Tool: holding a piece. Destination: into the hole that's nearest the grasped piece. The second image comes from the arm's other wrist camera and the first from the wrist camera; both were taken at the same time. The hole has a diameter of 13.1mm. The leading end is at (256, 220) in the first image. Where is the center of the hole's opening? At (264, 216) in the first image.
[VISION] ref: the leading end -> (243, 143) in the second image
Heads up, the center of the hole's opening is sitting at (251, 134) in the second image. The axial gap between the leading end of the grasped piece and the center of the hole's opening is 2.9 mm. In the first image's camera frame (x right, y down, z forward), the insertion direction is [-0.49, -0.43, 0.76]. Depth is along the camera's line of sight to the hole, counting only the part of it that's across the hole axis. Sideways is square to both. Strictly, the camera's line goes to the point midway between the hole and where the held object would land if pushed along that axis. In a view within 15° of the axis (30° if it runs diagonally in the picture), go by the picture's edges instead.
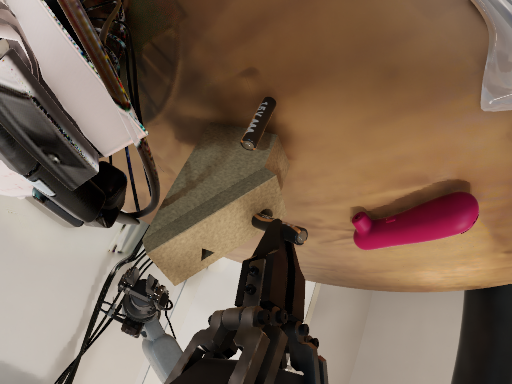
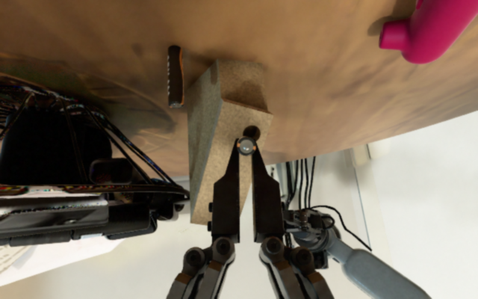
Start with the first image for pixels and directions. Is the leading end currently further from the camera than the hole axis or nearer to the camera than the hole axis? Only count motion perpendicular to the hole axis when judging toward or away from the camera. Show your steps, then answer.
The first image: leading end at (256, 220), hole at (264, 216)
The second image: leading end at (243, 143), hole at (251, 134)
Let g be the gap along the axis, d the offset away from the first image's camera, and s the offset downward in the first image
s ≈ 5.6 mm
In the first image it looks -2.4 mm out along the axis: 0.72 g + 0.7 d - 0.01 s = -2.4
In the second image it looks -8.4 mm across the axis (right is positive): 0.79 d - 0.61 s = -8.4
Solving: g = 2.9 mm, d = -6.3 mm
Answer: Nearer
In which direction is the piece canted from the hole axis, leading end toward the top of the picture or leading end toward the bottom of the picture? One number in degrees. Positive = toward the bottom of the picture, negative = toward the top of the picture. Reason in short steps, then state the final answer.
Leading end at (256, 220)
30 mm back along its center line: (286, 231)
If it were straight, that would be at (281, 244)
The difference has a component of 13.1 px toward the top of the picture
At about 1.66 px/mm, that's 13.1 / 1.66 = 7.9 mm
Its back end leans asin(7.9 / 30) = 15° that way, so its leading end points toward the bottom of the picture
Answer: 15
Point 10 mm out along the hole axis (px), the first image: (272, 224)
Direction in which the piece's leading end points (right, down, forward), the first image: [-0.58, -0.14, 0.80]
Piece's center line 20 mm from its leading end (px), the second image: (245, 144)
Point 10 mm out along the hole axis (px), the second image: (254, 137)
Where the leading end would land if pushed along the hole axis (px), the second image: (243, 142)
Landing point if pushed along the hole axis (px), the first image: (254, 218)
